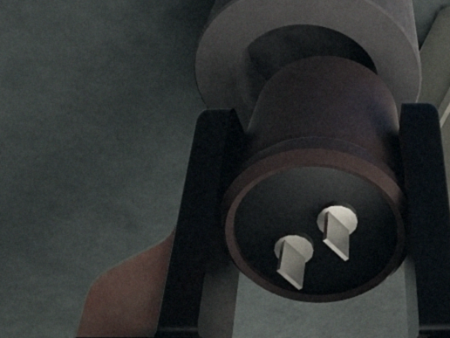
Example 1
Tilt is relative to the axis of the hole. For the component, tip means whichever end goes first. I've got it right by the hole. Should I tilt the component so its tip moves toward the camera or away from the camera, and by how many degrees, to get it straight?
Tip toward the camera, 13°
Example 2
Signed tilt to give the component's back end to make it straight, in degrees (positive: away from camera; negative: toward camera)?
+13°
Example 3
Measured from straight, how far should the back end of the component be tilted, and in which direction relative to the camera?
13°, away from the camera
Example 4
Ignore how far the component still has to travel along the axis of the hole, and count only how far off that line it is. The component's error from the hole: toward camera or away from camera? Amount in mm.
Away from camera, 3.2 mm.
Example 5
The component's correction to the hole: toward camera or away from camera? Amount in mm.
Toward camera, 3.2 mm.
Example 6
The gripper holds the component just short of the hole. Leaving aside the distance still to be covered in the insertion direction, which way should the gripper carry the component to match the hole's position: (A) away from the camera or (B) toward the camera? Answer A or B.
B
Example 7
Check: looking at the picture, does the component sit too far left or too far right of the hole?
Too far right
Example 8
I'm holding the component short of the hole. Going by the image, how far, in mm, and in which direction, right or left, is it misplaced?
5.4 mm, right
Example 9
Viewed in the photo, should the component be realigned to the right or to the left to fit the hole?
Left
